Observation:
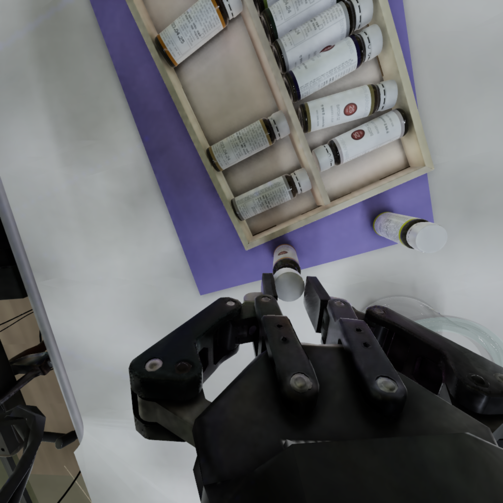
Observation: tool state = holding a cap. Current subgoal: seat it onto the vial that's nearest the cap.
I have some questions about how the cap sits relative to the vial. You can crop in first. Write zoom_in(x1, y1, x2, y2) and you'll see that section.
zoom_in(240, 210, 340, 310)
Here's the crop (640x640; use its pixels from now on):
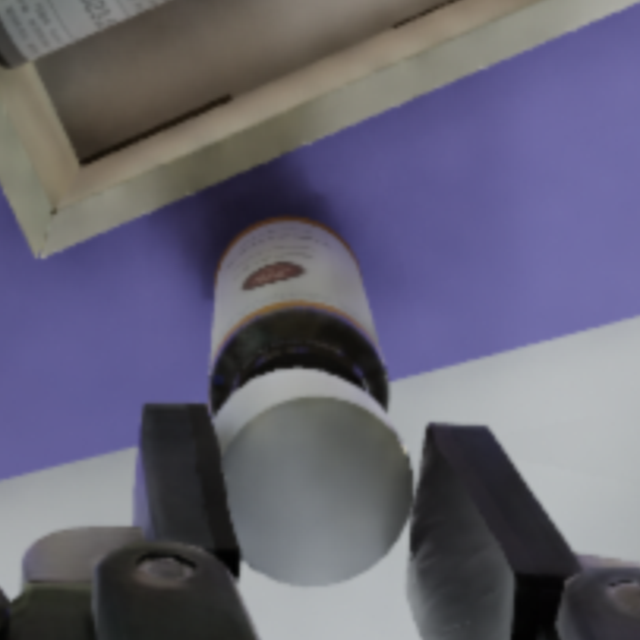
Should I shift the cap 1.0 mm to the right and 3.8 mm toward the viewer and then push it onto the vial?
Not yet. That move goes the wrong way. Swing the cap's tail end 6.8 degrees to the left and 4.1 degrees away from the viewer, pivoting on its leading end. Shift the cap 1.0 mm to the right and 3.8 mm away from the viewer. Then push it straight on.
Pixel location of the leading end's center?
(295, 456)
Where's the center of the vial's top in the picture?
(301, 420)
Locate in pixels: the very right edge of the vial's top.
(374, 414)
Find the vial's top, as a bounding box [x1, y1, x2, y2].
[230, 353, 373, 486]
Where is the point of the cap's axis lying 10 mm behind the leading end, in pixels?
(309, 483)
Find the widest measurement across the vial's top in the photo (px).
145
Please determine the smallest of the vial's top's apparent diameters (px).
133
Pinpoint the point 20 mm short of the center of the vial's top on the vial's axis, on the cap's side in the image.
(307, 480)
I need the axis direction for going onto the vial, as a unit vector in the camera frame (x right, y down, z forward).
[0.11, -0.25, 0.96]
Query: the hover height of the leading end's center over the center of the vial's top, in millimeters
21.8
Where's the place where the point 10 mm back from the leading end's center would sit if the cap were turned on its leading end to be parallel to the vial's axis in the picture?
(298, 490)
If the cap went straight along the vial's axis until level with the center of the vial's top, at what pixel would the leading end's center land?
(290, 393)
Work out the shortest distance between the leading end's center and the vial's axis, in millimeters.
3.9
